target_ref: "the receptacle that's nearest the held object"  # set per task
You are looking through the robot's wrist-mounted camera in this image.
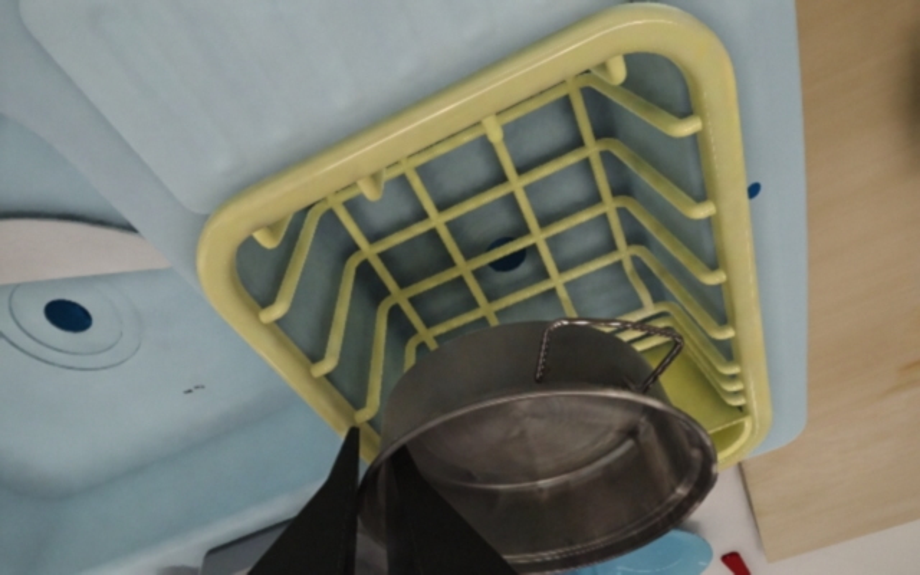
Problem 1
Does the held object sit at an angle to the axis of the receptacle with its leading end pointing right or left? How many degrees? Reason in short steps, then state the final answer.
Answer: Leading end at (519, 414)
30 mm back along its center line: (536, 502)
If it were straight, that would be at (539, 498)
The difference has a component of 4.7 px left
At about 3.55 px/mm, that's 4.7 / 3.55 = 1.3 mm
Its tail end leans asin(1.3 / 30) = 2° that way, so its leading end points right
So: 2° right
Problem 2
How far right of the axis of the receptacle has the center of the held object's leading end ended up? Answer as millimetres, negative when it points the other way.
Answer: -9.5
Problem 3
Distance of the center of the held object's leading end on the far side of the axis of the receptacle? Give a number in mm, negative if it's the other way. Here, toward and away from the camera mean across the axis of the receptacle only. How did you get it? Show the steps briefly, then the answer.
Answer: Leading end at (519, 414), receptacle at (539, 376)
Gap along the axis ≈ 5.3 mm
Pushed straight in, it lands at (516, 402)
Its miss has a component of 19.5 px away from the camera
Scale that way ≈ 2.06 px/mm
Offset = 19.5 / 2.06 = 9.5 mm
So: 9.5
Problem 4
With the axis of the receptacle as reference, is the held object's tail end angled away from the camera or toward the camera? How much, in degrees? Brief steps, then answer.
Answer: If it were straight, the held object would be seen about 51° from end-on
It's seen about 54° from end-on
Its tail end leans 54 - 51 = 3° away from the camera, so its leading end points toward the camera
So: 3° away
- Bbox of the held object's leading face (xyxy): [385, 317, 652, 484]
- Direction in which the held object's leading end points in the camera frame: [-0.06, -0.64, 0.77]
